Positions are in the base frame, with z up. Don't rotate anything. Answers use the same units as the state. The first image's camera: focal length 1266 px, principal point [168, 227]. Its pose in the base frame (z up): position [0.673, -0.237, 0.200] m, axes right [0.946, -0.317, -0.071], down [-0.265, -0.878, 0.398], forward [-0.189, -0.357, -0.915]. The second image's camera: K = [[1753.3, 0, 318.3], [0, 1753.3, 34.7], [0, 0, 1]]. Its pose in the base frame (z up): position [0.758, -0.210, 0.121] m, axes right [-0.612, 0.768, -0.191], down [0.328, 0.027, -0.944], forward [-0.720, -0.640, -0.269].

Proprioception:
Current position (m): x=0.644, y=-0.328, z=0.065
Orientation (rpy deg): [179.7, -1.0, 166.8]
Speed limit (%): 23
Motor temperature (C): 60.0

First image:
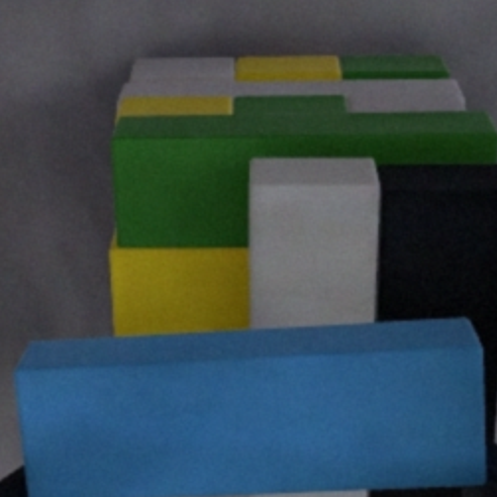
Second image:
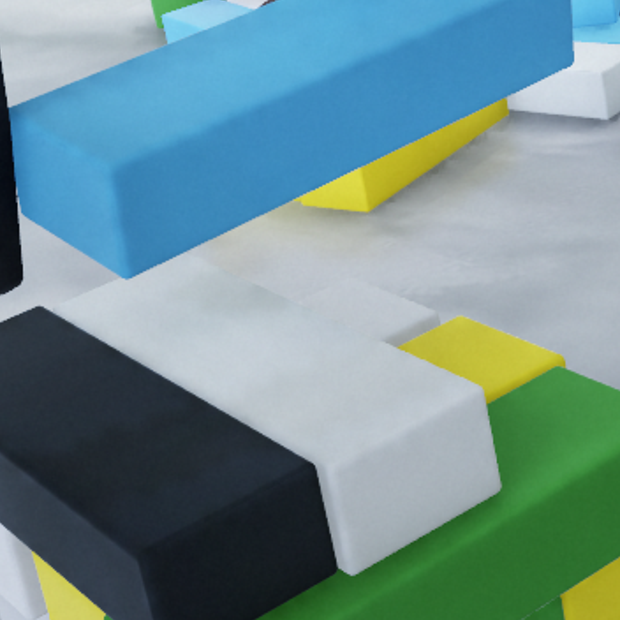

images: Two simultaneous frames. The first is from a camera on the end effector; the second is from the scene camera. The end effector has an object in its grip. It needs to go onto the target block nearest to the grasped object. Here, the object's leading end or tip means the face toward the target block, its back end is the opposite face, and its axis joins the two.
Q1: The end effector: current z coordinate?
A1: 0.065 m
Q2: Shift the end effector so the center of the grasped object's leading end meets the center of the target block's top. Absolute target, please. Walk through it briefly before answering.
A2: Now at x=0.644, y=-0.328, z=0.065
Move by x=-0.010, y=0.000, z=-0.029
x: 0.644 - 0.010 = 0.634
y: -0.328 + 0.000 = -0.328
z: 0.065 - 0.029 = 0.036
Final answer: x=0.634, y=-0.328, z=0.036
